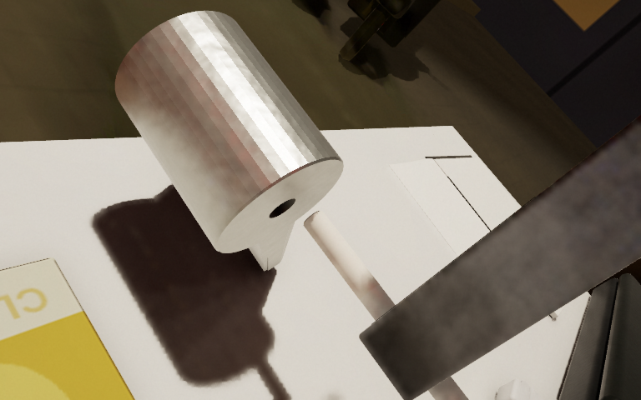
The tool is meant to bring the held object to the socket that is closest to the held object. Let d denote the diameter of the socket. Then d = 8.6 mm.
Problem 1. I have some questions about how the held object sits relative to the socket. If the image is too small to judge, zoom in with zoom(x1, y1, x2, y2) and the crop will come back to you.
zoom(250, 190, 390, 330)
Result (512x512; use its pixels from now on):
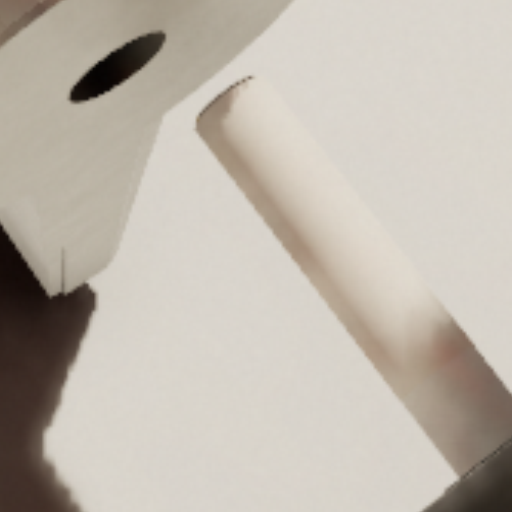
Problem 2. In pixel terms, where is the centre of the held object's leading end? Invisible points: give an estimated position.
(227, 100)
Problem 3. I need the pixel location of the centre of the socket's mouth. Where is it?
(117, 67)
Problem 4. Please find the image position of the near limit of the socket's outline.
(107, 55)
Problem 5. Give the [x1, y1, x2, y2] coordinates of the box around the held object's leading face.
[191, 71, 262, 128]
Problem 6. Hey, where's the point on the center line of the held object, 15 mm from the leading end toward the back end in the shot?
(345, 253)
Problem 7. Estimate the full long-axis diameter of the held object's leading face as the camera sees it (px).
88
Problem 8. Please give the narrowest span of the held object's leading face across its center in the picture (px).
22
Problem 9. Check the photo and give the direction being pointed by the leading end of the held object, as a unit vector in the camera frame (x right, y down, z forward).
[-0.59, -0.76, 0.27]
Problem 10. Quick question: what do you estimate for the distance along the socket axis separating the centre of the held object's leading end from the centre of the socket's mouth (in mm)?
5.7
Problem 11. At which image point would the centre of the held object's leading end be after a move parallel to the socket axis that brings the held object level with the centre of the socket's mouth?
(185, 42)
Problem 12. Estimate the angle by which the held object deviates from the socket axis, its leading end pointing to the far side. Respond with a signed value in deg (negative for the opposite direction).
2
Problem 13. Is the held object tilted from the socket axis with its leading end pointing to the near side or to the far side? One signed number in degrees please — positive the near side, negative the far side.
-2
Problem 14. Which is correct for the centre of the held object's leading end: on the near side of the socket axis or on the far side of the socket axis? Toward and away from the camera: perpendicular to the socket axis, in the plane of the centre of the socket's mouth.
far side
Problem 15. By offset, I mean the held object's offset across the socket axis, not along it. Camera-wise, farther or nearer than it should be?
Farther
